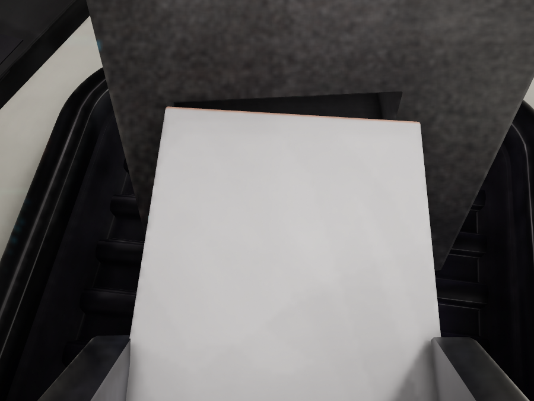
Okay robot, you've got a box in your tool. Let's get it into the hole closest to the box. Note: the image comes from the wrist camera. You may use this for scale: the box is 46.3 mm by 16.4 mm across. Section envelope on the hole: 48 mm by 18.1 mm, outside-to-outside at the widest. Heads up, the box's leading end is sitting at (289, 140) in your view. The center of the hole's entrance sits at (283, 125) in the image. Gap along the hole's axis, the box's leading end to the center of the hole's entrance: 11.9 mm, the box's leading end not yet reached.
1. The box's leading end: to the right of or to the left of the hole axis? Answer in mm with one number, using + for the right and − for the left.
0.9
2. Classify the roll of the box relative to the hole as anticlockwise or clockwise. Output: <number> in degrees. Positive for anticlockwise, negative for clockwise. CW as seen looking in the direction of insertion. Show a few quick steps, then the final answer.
Across its leading end, its midline runs from (168, 132) to (410, 147)
Matched to the hole, that would run from (169, 134) to (411, 145)
So it's rolled about 1° clockwise
Answer: -1
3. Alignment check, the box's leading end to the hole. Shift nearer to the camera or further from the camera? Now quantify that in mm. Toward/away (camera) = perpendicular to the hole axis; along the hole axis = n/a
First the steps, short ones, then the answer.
Leading end at (289, 140), hole at (283, 125)
Gap along the axis ≈ 11.9 mm
Pushed straight in, it lands at (284, 93)
Its miss has a component of 31.6 px nearer to the camera
Scale that way ≈ 3.13 px/mm
Offset = 31.6 / 3.13 = 10.1 mm
Answer: 10.1 mm further
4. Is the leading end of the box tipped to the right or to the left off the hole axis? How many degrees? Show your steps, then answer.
Leading end at (289, 140)
30 mm back along its center line: (285, 283)
If it were straight, that would be at (306, 282)
The difference has a component of 21.3 px to the left
At about 5.98 px/mm, that's 21.3 / 5.98 = 3.6 mm
Its tail end leans asin(3.6 / 30) = 7° that way, so its leading end points to the right
Answer: 7° right
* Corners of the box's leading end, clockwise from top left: (165, 105), (420, 120), (402, 171), (171, 157)
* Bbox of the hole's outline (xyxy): [165, 91, 403, 156]
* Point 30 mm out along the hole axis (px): (297, 249)
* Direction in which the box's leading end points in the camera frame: [0.05, -0.84, 0.55]
